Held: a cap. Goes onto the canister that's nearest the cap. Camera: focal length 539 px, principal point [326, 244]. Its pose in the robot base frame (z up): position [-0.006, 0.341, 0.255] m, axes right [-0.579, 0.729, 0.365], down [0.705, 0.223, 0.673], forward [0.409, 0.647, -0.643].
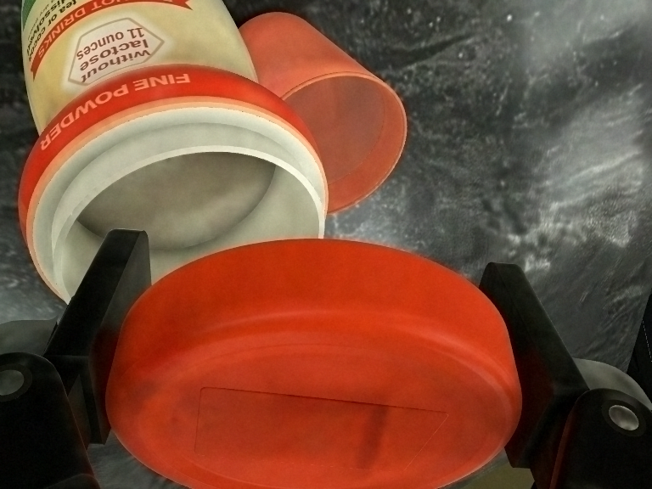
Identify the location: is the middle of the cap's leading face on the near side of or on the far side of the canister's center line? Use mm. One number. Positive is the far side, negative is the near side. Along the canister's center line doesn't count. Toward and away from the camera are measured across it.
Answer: -1.2
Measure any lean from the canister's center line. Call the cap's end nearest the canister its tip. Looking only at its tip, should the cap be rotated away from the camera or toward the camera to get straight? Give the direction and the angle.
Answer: Toward the camera, 3.4°
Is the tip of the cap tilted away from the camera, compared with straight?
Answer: Yes
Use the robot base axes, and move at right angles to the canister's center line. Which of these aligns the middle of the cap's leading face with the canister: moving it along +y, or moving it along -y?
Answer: -y
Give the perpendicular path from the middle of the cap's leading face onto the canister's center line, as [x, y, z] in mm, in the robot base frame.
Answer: [11.0, -9.3, 0.0]
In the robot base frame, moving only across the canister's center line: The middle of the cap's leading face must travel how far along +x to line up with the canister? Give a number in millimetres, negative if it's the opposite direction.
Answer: 11.0
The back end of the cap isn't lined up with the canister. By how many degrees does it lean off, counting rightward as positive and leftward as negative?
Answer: -20.9°
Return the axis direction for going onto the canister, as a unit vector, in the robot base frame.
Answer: [0.00, 0.00, -1.00]
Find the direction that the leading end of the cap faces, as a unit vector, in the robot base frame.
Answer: [-0.21, 0.29, -0.93]
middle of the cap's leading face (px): [314, 371]
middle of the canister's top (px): [201, 258]
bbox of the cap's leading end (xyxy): [120, 236, 508, 451]
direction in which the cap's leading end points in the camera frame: [-0.01, -0.71, 0.70]
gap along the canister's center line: 40.4 mm
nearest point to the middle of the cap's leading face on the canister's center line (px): [246, 402]
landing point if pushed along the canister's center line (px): [256, 234]
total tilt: 21.1°
